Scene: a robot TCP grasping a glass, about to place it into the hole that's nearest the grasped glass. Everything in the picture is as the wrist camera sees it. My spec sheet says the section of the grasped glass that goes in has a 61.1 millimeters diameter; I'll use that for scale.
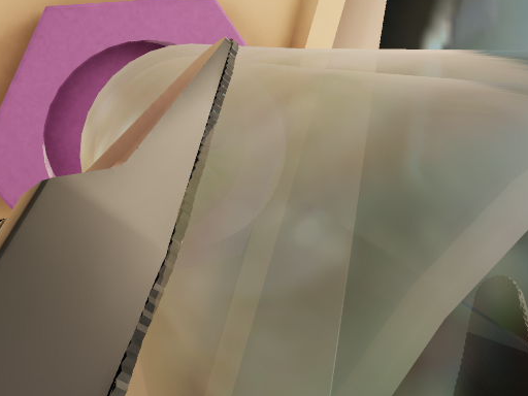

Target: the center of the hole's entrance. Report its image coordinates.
[150, 141]

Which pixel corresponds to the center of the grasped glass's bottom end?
[190, 149]

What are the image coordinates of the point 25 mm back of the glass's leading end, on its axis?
[215, 170]

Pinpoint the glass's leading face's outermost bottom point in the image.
[190, 250]

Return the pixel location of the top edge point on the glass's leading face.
[190, 43]

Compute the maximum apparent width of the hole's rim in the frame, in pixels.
205

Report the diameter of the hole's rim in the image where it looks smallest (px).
196

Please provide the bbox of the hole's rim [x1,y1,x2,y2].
[42, 39, 246, 238]

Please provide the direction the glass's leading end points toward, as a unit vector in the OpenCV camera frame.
[-0.37, -0.14, 0.92]

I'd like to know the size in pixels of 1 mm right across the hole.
3.1

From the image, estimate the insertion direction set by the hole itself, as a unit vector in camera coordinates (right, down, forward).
[-0.36, -0.09, 0.93]

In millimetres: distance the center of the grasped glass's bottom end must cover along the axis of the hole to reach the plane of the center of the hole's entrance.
Hard to tell from nearly end-on: about 13 to 34 mm. A look from the side would settle it.

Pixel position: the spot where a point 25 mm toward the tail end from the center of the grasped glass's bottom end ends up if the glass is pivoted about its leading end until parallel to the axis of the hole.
[213, 165]

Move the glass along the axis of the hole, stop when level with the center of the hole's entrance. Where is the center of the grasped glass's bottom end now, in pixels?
[171, 136]

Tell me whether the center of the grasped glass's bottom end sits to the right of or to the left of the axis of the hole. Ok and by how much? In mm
6.8 mm right

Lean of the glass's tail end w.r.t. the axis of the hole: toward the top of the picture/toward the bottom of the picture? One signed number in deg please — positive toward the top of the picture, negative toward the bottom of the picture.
-3

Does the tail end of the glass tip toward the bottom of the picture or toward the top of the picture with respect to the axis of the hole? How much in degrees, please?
3 degrees down

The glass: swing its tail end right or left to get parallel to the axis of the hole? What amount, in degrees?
1 degree left

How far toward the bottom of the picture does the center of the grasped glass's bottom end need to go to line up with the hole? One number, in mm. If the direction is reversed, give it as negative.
1.0

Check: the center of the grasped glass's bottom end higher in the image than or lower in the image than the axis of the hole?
Higher
